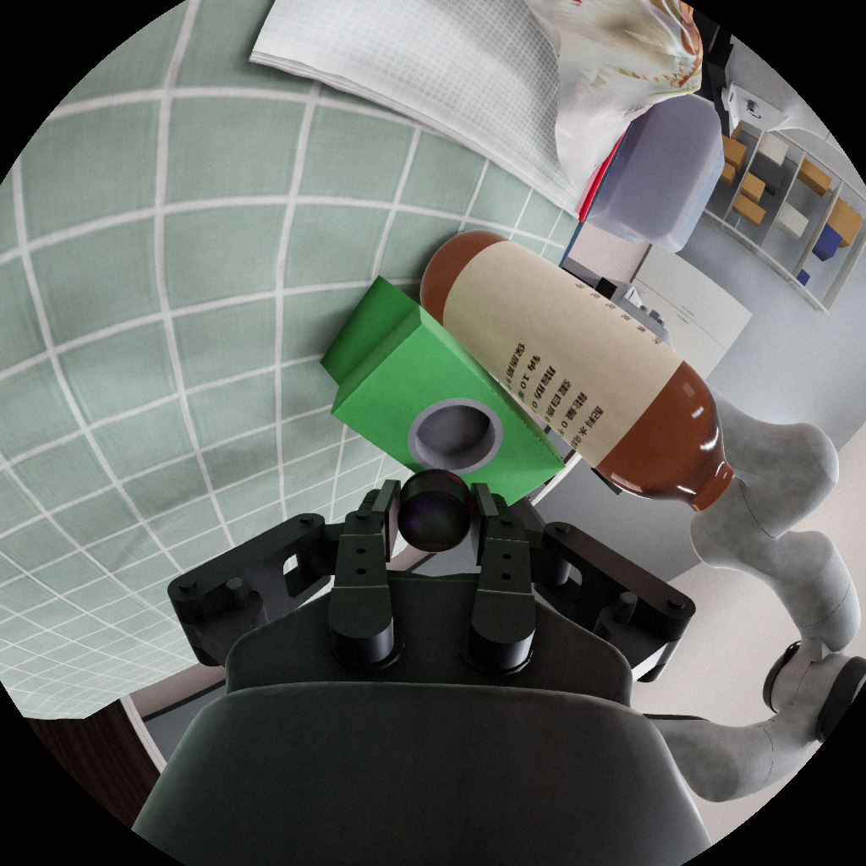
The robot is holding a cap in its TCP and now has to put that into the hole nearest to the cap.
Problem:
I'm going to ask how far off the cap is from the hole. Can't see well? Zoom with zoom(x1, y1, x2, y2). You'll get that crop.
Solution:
zoom(310, 350, 520, 560)
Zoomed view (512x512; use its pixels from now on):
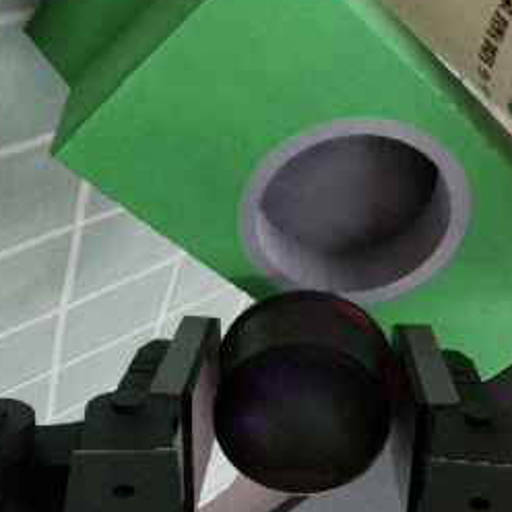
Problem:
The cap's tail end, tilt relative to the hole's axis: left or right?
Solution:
Left
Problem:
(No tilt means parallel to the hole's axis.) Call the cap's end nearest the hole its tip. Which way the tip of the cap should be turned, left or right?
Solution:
It should be turned to the left.
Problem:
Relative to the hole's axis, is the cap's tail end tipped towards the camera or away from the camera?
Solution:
Towards
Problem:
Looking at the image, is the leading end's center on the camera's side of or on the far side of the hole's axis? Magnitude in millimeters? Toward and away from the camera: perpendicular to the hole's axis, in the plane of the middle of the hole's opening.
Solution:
Far side, 25 mm
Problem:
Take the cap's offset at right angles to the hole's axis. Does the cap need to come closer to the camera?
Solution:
Yes.
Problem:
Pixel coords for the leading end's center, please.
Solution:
(305, 369)
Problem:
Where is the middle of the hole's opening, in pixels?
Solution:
(355, 218)
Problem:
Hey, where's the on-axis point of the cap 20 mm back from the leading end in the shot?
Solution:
(301, 424)
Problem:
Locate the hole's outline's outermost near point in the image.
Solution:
(345, 135)
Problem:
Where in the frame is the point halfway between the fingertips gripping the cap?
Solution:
(304, 381)
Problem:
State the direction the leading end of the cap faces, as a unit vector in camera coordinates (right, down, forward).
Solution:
[0.04, -0.29, 0.96]
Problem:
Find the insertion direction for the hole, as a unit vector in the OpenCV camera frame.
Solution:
[-0.07, -0.58, 0.81]
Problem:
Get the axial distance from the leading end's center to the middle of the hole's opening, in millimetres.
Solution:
11 mm
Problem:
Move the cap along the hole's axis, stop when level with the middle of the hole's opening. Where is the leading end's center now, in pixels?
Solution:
(301, 328)
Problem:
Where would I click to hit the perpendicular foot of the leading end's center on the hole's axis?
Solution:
(362, 258)
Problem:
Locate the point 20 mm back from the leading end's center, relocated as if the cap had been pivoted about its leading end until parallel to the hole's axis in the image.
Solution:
(313, 453)
